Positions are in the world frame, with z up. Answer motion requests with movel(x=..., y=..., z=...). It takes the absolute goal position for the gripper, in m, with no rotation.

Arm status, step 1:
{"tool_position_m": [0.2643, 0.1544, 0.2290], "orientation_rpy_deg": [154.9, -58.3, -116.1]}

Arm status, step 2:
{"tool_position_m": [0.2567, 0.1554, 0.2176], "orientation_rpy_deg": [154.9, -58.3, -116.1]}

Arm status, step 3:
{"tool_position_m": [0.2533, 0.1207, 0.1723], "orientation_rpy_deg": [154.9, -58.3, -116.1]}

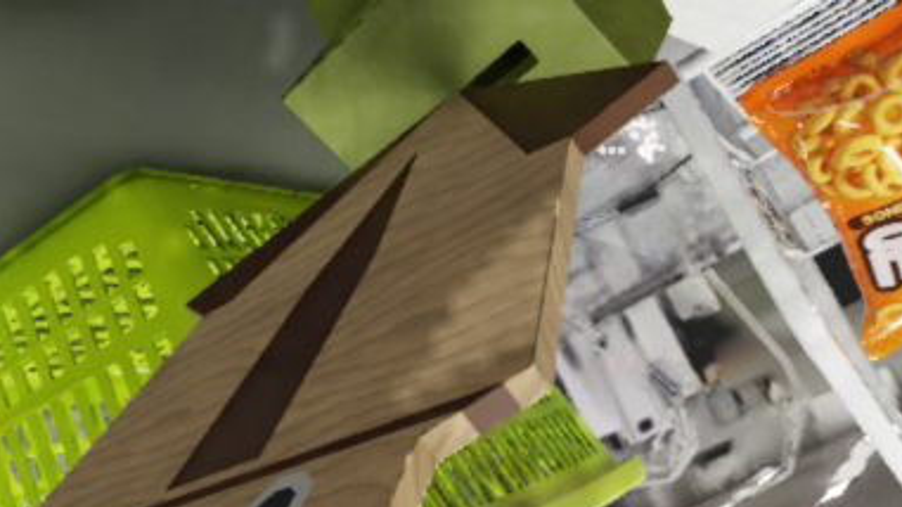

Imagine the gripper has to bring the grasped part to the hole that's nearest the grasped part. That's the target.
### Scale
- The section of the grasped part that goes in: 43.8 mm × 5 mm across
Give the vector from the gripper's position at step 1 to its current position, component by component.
[-0.0110, -0.0337, -0.0567]
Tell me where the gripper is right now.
[0.2533, 0.1207, 0.1723]
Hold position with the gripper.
movel(x=0.2533, y=0.1207, z=0.1723)
